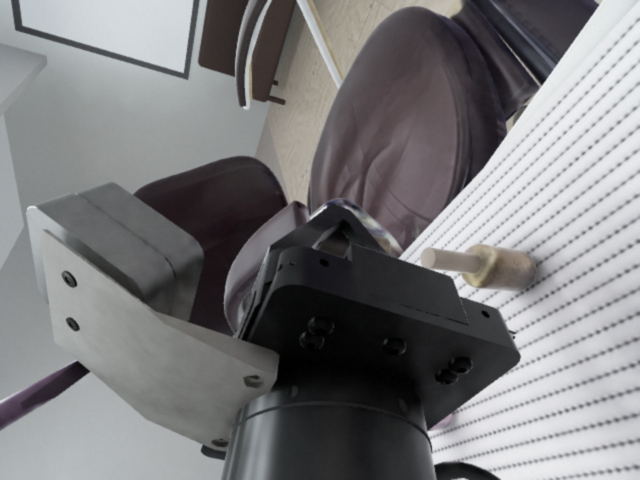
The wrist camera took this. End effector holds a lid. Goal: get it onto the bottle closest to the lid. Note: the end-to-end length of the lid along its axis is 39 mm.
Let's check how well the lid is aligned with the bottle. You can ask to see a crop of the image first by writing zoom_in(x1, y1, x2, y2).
zoom_in(320, 170, 500, 350)
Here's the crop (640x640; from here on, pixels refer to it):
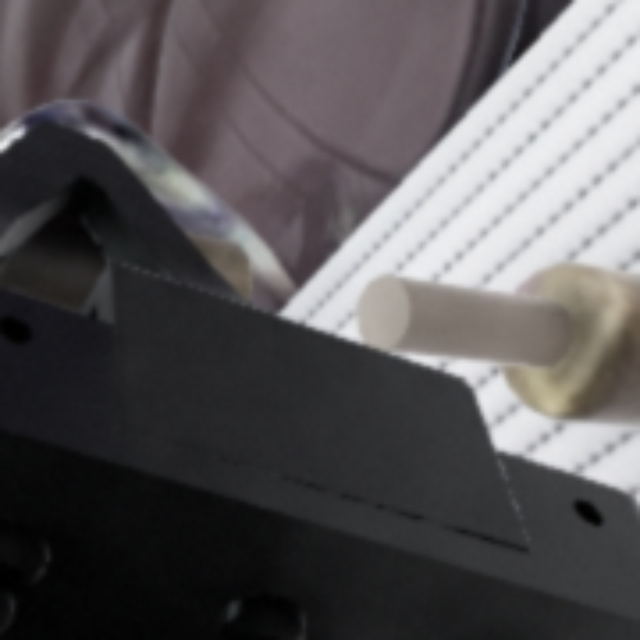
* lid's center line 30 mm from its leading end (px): (43, 253)
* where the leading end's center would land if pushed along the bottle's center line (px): (361, 310)
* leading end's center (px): (226, 293)
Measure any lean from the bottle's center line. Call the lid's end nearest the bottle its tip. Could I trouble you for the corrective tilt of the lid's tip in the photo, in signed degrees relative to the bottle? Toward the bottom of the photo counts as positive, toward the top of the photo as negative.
-5°
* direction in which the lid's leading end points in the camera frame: [0.92, 0.20, 0.32]
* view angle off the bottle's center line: 49°
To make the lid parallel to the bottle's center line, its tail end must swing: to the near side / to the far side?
near side
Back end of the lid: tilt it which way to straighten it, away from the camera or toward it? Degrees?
Toward the camera, 5°
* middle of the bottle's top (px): (382, 312)
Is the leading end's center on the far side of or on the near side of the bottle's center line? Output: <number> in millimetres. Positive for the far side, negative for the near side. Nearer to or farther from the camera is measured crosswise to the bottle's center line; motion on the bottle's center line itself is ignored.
4.8
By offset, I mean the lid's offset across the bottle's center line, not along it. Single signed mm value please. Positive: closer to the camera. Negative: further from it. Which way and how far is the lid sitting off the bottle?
-4.8
